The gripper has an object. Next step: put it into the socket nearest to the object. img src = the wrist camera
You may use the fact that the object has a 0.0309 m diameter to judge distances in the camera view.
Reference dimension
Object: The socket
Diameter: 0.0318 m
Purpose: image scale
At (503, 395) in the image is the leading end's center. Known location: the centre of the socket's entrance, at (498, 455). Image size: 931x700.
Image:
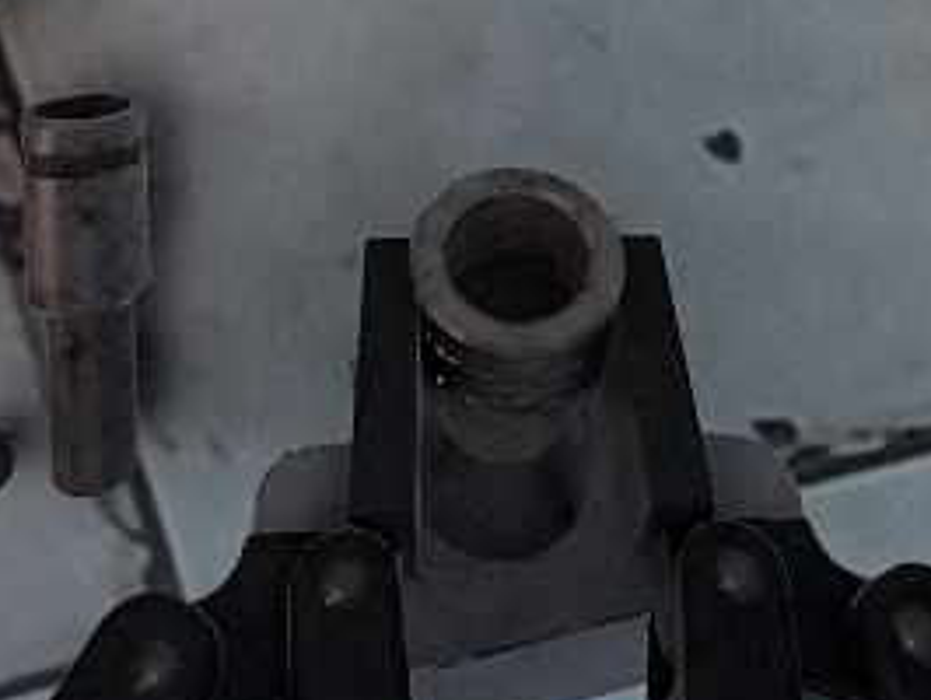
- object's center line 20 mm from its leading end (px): (509, 333)
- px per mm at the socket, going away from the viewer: 6.0
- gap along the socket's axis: 6 mm
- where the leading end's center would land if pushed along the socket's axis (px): (501, 413)
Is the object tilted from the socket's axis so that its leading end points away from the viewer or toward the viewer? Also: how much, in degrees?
3 degrees away
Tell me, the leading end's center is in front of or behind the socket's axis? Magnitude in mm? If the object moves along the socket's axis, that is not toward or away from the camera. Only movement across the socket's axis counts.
7 mm behind
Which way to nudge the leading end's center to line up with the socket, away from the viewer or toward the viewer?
toward
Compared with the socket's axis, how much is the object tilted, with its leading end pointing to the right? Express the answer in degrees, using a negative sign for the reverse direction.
0
